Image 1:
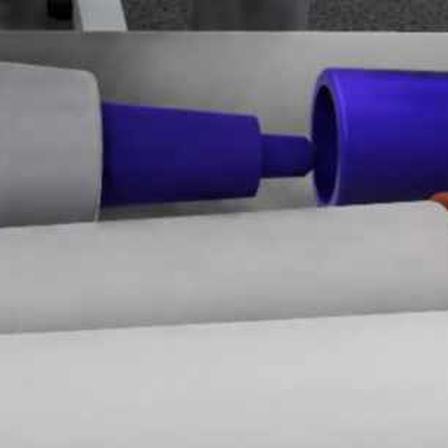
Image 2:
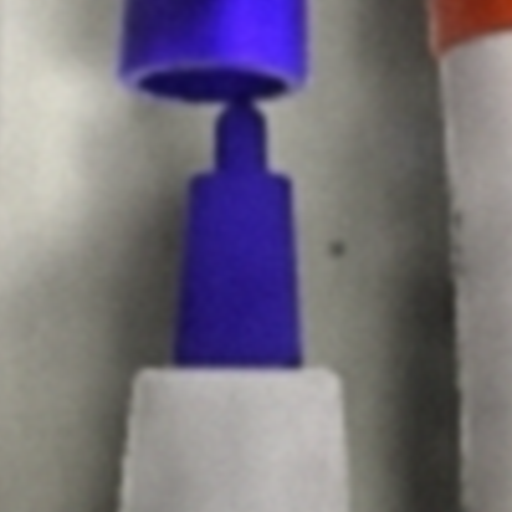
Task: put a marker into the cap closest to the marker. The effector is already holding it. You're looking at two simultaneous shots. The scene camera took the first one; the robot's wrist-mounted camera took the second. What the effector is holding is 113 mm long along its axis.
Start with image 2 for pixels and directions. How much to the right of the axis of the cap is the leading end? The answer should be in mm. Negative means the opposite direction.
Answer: 2

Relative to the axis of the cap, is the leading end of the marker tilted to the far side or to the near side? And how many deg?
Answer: 2.0° to the far side

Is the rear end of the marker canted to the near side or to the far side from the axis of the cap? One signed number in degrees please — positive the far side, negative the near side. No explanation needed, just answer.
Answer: -2.0

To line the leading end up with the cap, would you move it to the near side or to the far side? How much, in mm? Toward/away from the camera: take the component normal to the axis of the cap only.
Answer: 0 mm
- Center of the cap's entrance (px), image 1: (324, 144)
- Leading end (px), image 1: (324, 156)
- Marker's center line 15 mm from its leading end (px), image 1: (169, 155)
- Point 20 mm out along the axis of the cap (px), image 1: (116, 148)
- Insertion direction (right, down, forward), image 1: [0.93, -0.02, 0.35]
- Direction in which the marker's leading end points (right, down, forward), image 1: [0.93, 0.01, 0.38]
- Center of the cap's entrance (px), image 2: (212, 85)
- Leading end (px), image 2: (241, 93)
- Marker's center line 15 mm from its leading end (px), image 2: (239, 281)
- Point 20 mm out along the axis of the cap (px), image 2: (204, 339)
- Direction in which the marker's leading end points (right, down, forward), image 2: [0.03, -0.95, 0.32]
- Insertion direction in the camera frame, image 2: [0.04, -0.96, 0.29]
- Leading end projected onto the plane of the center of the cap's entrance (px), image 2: (241, 87)
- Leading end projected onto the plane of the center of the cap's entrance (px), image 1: (329, 156)

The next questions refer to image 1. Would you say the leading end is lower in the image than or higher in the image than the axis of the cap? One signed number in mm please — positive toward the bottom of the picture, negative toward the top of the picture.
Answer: 1

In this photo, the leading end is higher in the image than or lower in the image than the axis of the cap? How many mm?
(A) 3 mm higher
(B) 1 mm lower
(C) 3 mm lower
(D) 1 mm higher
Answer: B
